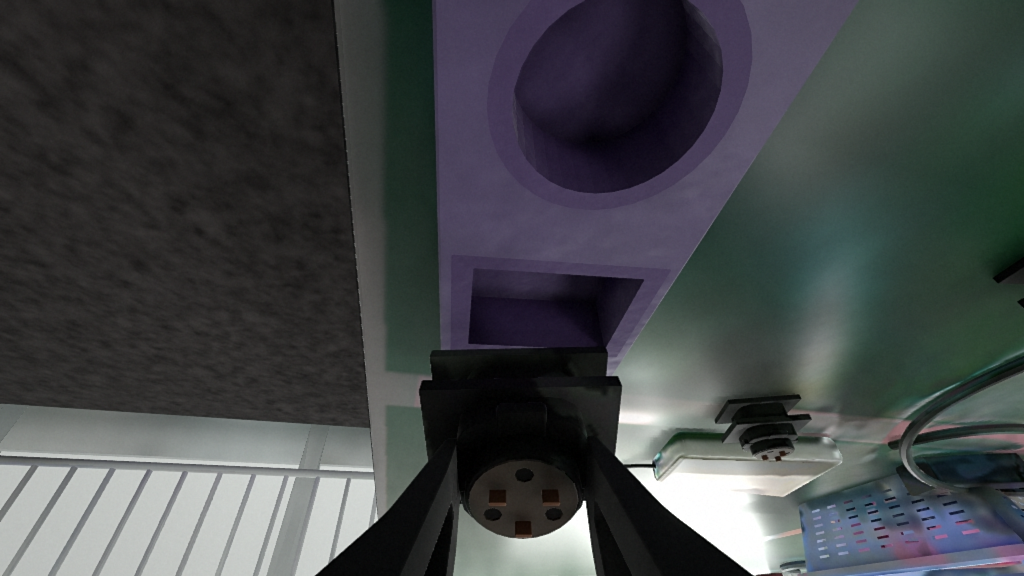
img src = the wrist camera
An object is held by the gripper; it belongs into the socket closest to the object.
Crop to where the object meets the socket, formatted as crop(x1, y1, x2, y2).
crop(260, 86, 750, 576)
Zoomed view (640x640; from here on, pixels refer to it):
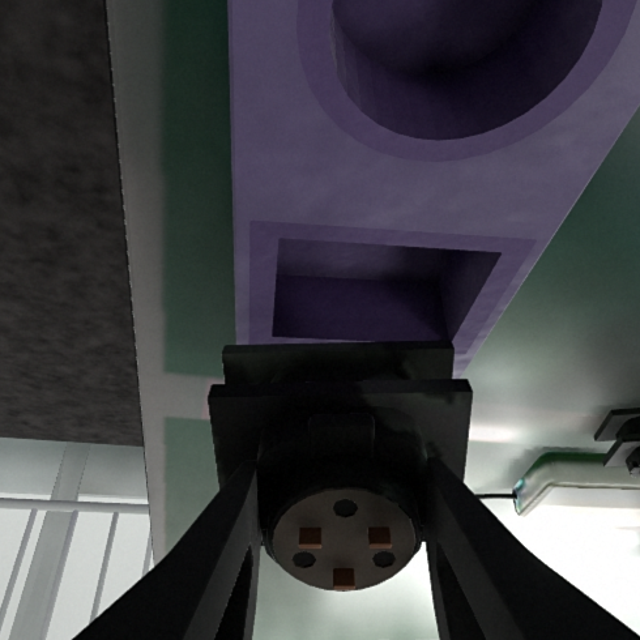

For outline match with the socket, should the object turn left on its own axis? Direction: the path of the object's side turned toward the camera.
No

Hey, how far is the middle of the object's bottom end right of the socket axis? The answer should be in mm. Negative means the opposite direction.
-11.5

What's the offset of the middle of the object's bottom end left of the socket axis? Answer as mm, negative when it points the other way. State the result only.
11.5

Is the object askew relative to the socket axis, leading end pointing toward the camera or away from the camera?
Away

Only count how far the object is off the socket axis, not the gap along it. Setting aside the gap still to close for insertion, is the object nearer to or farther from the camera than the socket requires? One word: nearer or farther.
farther

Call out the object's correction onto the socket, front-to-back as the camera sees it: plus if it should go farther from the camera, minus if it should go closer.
-6.6 mm

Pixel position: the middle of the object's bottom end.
(338, 414)

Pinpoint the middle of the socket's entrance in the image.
(376, 298)

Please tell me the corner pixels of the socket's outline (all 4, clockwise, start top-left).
(278, 237), (502, 252), (450, 344), (271, 337)

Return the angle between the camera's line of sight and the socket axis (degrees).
54

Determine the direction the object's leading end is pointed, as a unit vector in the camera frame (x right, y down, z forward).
[-0.01, -0.39, 0.92]

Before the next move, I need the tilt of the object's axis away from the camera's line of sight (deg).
39

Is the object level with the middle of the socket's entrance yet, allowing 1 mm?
No

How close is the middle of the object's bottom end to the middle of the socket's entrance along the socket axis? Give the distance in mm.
29.0 mm

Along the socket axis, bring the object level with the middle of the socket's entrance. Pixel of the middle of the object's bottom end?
(335, 315)
